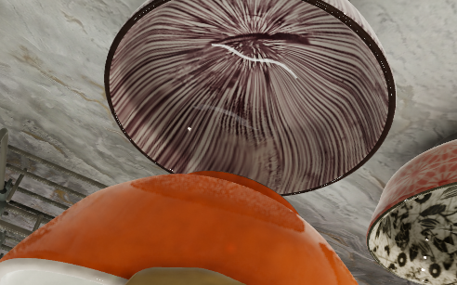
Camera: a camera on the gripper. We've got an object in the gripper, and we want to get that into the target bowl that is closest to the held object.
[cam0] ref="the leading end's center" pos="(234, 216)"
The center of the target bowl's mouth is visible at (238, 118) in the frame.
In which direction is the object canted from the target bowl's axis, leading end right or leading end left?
right
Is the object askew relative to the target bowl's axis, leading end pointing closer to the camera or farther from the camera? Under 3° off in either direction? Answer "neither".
neither
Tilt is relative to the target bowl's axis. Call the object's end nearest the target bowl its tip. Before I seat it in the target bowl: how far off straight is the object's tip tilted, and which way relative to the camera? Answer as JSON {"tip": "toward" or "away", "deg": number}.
{"tip": "away", "deg": 2}
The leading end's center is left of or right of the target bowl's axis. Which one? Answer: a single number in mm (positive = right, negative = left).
6
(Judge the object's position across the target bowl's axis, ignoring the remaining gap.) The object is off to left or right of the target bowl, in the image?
Right
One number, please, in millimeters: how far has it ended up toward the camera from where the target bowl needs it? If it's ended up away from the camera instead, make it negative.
-8 mm
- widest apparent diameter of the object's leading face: 143 px
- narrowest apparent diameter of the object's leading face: 76 px
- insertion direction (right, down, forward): [0.23, -0.81, 0.54]
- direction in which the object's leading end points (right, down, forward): [0.37, -0.75, 0.54]
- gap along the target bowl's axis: 41 mm
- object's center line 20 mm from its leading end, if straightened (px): (224, 266)
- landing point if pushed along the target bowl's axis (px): (249, 133)
